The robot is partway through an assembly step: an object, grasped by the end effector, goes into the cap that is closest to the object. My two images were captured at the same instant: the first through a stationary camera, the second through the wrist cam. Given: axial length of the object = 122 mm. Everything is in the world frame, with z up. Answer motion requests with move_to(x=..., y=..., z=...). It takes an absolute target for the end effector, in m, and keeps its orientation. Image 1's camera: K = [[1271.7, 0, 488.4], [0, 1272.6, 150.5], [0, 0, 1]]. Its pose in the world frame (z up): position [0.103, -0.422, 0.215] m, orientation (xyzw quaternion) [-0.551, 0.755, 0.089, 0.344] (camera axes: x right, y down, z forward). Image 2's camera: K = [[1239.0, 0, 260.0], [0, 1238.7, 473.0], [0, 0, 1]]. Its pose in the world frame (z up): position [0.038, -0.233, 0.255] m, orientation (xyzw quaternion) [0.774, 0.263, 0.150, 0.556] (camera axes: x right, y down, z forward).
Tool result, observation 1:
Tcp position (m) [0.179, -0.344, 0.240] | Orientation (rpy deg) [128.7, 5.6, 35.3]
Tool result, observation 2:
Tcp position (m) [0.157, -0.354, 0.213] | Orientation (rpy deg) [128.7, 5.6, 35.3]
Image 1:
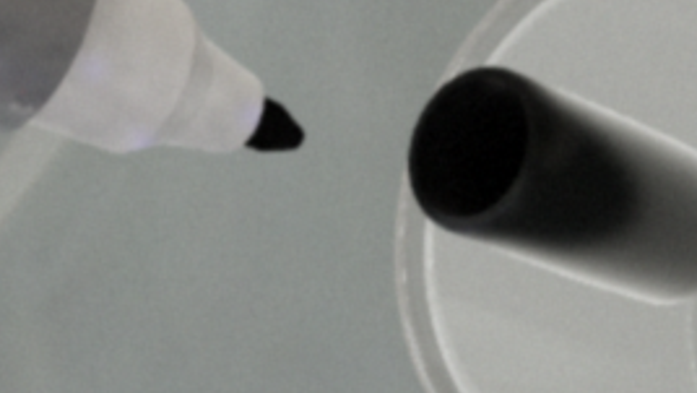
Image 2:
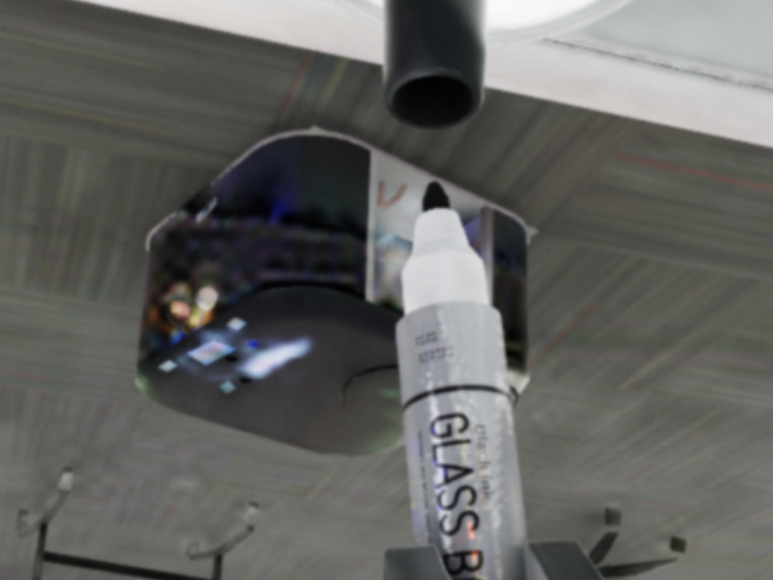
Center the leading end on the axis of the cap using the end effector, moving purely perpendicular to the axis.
move_to(x=0.160, y=-0.358, z=0.213)
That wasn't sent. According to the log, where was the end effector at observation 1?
[0.179, -0.344, 0.240]
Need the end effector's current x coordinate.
0.157 m
